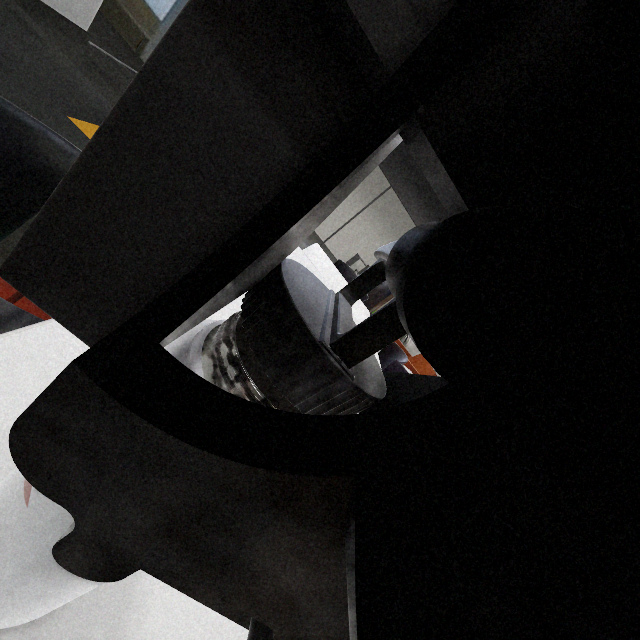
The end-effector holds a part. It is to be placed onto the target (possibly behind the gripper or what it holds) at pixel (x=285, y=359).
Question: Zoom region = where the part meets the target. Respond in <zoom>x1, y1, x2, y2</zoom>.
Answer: <zoom>140, 230, 440, 530</zoom>
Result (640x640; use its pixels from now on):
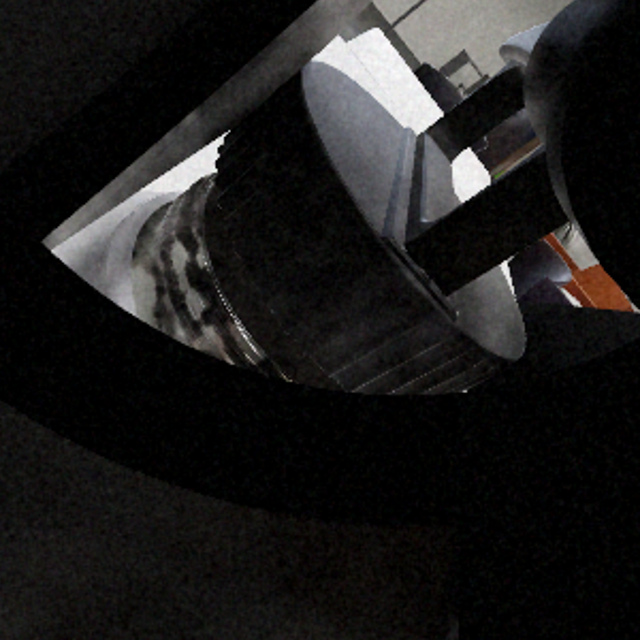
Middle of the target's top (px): (311, 276)
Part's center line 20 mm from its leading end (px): (417, 202)
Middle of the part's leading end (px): (341, 257)

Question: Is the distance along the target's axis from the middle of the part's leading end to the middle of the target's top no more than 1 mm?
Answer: No
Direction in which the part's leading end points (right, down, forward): [-0.77, 0.57, 0.28]

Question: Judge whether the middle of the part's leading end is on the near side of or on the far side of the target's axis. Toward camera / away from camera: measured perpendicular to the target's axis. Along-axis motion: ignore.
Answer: Far side

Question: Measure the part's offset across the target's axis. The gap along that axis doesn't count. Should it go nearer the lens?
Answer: Yes
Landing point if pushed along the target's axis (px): (317, 274)
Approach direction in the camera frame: [-0.77, 0.57, 0.29]

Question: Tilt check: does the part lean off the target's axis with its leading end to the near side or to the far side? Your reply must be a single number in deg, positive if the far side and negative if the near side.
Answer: -0.9
